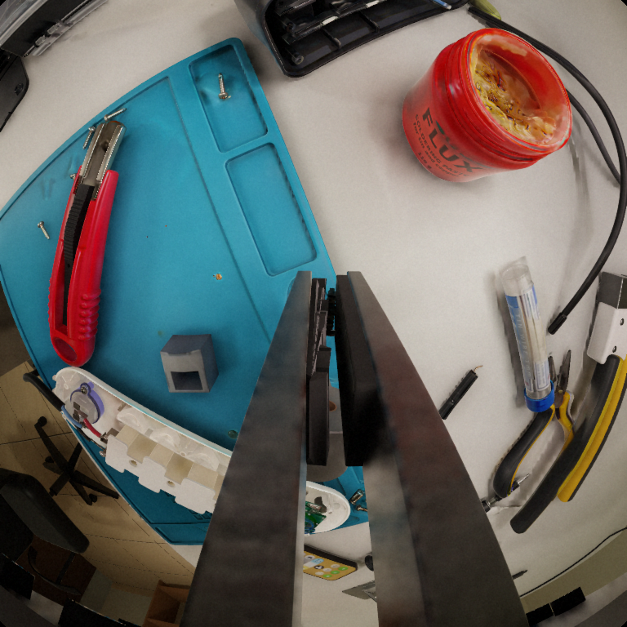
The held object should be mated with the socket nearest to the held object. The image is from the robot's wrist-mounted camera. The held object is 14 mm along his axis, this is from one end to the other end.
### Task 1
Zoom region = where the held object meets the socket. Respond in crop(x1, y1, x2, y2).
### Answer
crop(240, 270, 430, 460)
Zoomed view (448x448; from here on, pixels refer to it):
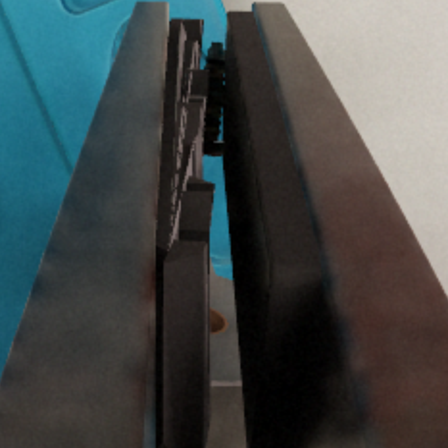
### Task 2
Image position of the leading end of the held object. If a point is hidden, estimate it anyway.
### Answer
[207, 155]
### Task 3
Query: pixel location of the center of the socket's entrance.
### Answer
[199, 318]
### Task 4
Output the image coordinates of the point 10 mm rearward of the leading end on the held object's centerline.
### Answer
[216, 73]
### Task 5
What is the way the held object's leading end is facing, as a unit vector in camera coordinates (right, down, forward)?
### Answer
[-0.11, 0.99, 0.03]
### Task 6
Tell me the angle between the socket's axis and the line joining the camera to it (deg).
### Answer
58.0
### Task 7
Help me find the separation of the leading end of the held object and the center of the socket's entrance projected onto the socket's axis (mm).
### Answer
20.6
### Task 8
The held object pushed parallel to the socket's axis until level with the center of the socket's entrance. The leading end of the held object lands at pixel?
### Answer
[172, 299]
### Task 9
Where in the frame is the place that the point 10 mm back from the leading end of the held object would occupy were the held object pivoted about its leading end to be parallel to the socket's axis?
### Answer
[225, 76]
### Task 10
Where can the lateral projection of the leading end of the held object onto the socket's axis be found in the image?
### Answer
[237, 172]
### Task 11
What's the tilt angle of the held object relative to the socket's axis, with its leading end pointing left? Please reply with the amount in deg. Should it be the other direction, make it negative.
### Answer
-6.9
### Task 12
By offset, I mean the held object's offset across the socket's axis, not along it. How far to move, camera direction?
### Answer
3.2 mm toward the camera.
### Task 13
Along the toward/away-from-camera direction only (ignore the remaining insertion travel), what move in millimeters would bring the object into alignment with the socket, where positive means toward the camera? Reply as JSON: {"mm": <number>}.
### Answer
{"mm": 3.2}
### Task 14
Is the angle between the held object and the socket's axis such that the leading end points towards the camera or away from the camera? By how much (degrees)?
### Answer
13.5° towards
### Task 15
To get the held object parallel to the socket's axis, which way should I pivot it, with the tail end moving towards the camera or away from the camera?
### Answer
towards
